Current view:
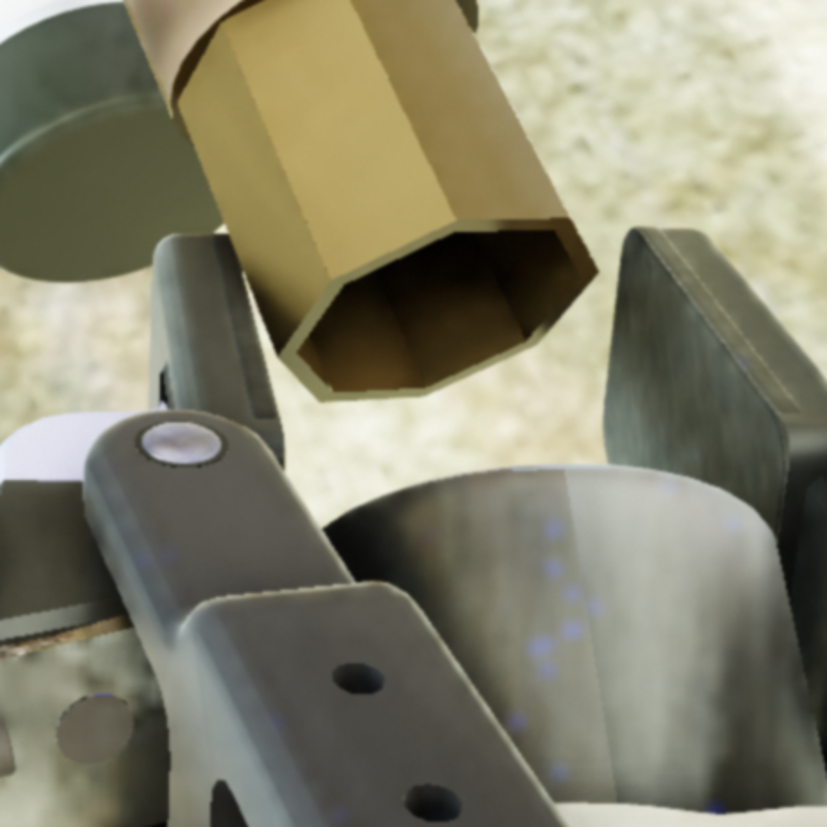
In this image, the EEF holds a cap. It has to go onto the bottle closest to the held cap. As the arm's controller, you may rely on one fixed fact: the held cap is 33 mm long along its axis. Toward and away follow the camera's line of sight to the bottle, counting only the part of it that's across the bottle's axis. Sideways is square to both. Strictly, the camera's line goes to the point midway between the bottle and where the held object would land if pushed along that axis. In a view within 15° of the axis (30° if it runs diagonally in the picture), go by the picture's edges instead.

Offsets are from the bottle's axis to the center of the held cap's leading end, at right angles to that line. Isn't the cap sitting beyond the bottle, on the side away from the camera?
No

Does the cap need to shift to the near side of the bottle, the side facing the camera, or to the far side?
far

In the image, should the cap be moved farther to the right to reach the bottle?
Yes

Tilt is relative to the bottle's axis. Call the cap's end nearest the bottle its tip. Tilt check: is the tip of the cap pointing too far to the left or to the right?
right

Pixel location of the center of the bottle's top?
(439, 314)

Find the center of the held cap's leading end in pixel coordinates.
(526, 548)

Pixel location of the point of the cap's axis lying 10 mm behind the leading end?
(548, 698)

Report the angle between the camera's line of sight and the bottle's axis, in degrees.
63

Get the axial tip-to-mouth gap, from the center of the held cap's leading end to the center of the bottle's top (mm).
22.1

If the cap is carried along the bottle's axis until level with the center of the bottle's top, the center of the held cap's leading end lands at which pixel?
(404, 278)

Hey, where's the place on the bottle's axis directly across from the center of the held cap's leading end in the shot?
(560, 577)
